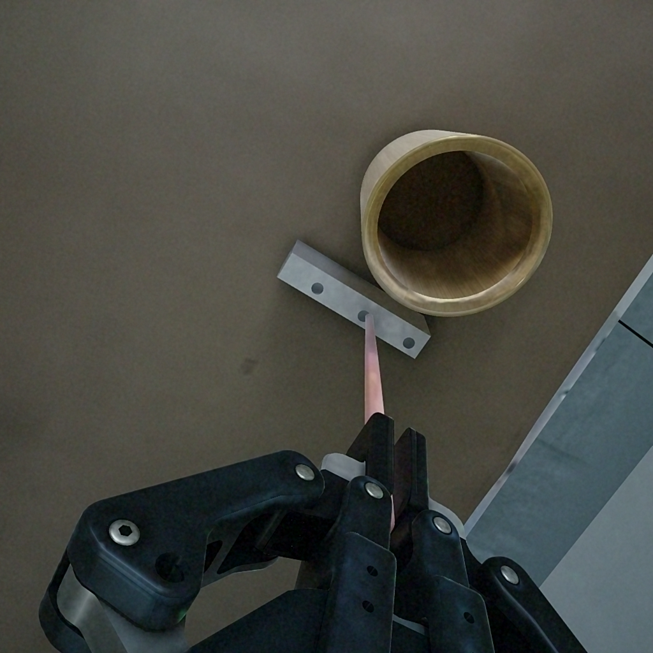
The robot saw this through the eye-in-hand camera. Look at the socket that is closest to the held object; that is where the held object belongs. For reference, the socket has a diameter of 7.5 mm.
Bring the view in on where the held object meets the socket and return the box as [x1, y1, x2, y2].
[340, 270, 440, 370]
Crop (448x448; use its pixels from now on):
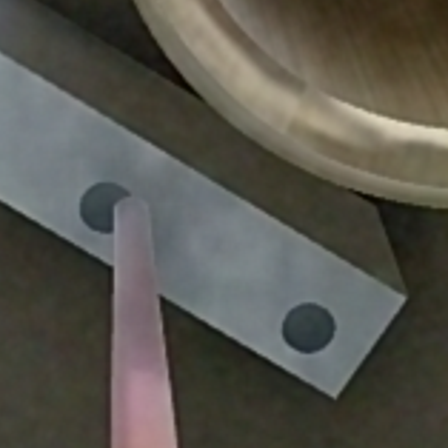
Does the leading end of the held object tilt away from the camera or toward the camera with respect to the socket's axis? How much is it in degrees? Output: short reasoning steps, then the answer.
If it were straight, the held object would be seen about 18° from end-on
It's seen about 14° from end-on
Its rear end leans 18 - 14 = 4° toward the camera, so its leading end points away from the camera
So: 4° away
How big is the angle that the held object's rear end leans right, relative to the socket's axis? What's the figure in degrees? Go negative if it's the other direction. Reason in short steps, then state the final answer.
Leading end at (131,209)
50 mm back along its center line: (136,312)
If it were straight, that would be at (141,338)
The difference has a component of 3.2 px left
At about 8.38 px/mm, that's 3.2 / 8.38 = 0.4 mm
Its rear end leans asin(0.4 / 50) = 0° that way
So: 0
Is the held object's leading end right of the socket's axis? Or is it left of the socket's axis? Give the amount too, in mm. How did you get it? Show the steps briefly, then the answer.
Leading end at (131,209), socket at (106,207)
Gap along the axis ≈ 1.2 mm
Pushed straight in, it lands at (131,207)
Its miss has a component of 24.6 px right
Scale that way ≈ 7.29 px/mm
Offset = 24.6 / 7.29 = 3.4 mm
So: 3.4 mm right
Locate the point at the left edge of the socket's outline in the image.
(78,209)
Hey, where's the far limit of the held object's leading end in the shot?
(132,225)
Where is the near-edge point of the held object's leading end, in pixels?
(130,193)
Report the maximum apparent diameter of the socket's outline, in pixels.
55
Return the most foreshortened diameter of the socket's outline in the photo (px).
52
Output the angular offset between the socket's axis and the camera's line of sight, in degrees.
18
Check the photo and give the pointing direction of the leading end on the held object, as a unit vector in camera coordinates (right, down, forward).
[0.05, -0.26, 0.96]
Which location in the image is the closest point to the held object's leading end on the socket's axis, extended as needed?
(106,210)
